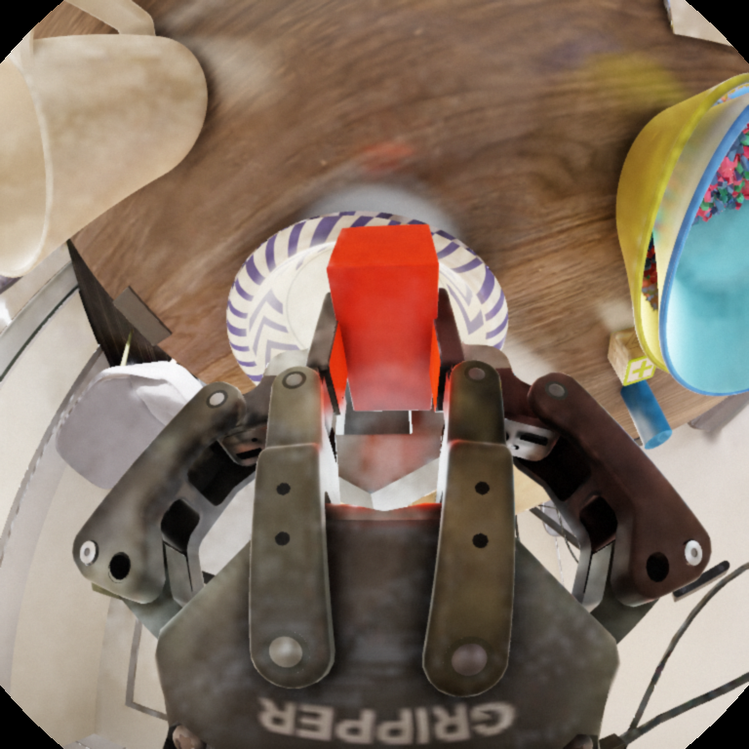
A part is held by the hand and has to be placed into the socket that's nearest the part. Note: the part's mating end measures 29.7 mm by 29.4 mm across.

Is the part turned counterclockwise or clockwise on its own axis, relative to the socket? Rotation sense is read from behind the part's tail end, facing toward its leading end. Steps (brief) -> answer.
Across its leading end, its midline runs from (356, 383) to (429, 382)
Matched to the socket, that would run from (355, 384) to (429, 381)
So it's rolled about 2° clockwise
Answer: Clockwise
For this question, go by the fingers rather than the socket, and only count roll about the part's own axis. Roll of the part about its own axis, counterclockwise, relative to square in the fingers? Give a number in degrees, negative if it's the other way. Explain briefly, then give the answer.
Across its leading end, its midline runs from (356, 383) to (429, 382)
Square in the fingers, that would run from (355, 384) to (429, 381)
So it's rolled about 2° clockwise
Answer: -2
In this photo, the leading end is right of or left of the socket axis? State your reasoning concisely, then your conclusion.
Leading end at (392, 383), socket at (373, 404)
Gap along the axis ≈ 8.1 mm
Pushed straight in, it lands at (393, 395)
Its miss has a component of 19.6 px right
Scale that way ≈ 2.4 px/mm
Offset = 19.6 / 2.4 = 8.2 mm
Answer: Right
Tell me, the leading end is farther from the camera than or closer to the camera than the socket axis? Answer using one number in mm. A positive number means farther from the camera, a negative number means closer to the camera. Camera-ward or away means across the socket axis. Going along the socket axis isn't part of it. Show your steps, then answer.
Leading end at (392, 383), socket at (373, 404)
Gap along the axis ≈ 8.1 mm
Pushed straight in, it lands at (393, 395)
Its miss has a component of 6.8 px farther from the camera
Scale that way ≈ 1.87 px/mm
Offset = 6.8 / 1.87 = 3.6 mm
Answer: 3.6
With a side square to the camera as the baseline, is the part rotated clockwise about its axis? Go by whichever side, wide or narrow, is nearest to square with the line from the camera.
Yes
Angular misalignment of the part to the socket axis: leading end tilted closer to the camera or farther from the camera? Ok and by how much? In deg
1 degree closer
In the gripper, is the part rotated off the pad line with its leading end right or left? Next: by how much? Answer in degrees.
1 degree right
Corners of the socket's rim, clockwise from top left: (341, 378), (409, 376), (412, 433), (334, 434)
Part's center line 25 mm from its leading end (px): (389, 334)
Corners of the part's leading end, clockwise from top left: (359, 358), (427, 357), (431, 411), (352, 411)
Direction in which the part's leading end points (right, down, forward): [0.08, 0.70, 0.71]
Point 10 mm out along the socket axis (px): (372, 388)
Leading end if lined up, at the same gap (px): (372, 391)
